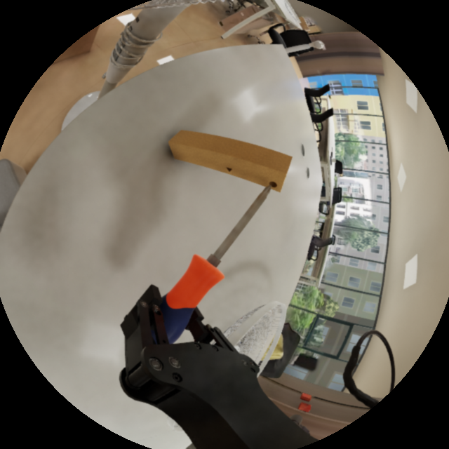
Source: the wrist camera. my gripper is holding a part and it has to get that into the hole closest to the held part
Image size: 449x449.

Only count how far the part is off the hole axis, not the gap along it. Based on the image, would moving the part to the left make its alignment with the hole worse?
Yes

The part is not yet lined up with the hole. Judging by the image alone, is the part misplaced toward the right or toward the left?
Toward the left

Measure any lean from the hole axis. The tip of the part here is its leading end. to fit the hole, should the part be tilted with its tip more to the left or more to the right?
left

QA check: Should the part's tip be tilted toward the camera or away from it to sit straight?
The tip should be tilted 8° away from the camera.
